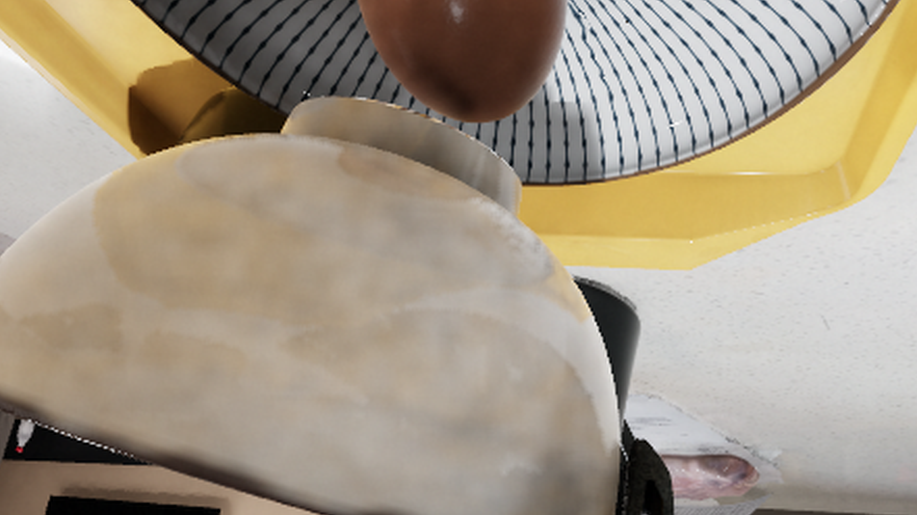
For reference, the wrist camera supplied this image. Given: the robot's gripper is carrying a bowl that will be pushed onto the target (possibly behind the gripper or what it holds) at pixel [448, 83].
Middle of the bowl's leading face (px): (410, 155)
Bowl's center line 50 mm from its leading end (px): (342, 397)
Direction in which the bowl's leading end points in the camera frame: [0.24, -0.96, 0.11]
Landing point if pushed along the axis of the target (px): (422, 91)
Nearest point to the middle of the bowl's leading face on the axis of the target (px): (437, 148)
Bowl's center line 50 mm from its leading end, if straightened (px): (364, 396)
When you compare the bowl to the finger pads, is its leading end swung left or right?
Right
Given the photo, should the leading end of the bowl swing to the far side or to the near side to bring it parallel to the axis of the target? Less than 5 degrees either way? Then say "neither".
Far side
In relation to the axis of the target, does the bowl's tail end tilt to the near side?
No
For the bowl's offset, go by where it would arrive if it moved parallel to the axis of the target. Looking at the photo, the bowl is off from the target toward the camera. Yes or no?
No
